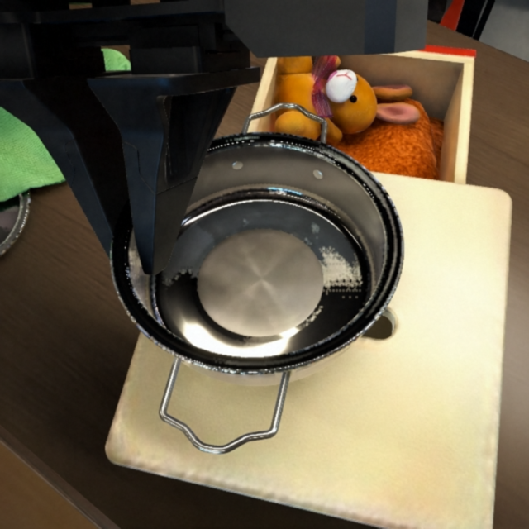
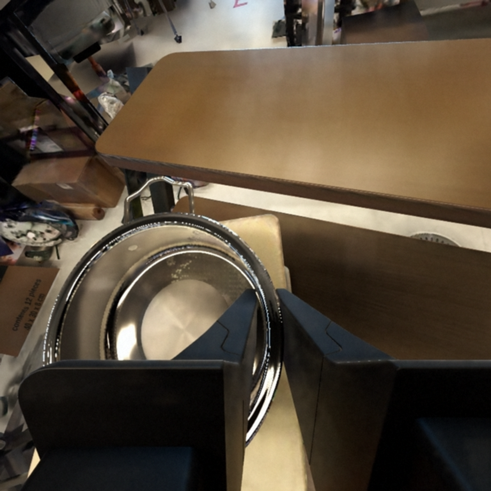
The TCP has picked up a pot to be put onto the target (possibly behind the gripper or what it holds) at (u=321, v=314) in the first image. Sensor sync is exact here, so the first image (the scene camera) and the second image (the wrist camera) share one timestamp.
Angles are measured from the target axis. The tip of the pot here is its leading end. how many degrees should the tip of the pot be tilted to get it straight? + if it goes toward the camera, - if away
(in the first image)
-10°
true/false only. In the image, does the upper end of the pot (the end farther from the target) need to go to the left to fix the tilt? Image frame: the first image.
true
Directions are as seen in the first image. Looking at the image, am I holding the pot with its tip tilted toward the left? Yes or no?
Yes
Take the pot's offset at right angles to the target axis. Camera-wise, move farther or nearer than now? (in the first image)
Nearer
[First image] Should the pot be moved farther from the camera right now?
No
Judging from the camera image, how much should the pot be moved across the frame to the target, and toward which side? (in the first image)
23.1 mm toward the right
